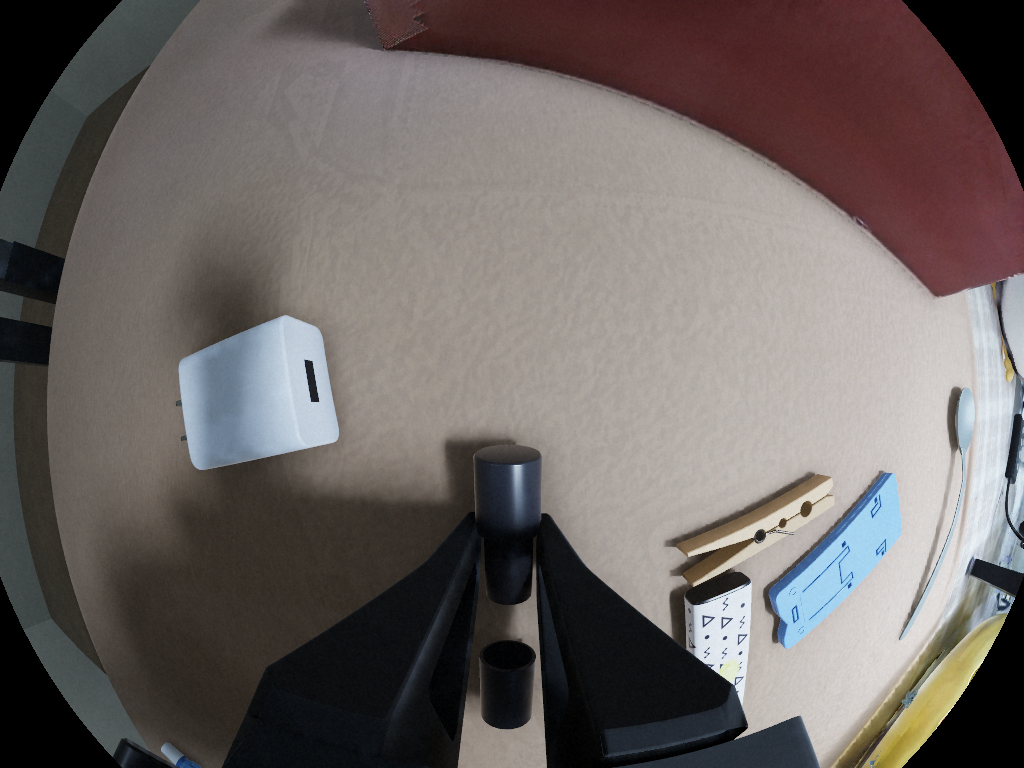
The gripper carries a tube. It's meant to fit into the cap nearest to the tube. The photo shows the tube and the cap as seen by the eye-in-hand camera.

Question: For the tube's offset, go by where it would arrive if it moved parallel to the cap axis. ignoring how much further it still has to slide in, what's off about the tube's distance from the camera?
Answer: it's too far
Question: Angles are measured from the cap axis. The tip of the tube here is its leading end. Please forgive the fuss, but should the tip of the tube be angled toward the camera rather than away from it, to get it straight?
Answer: Yes
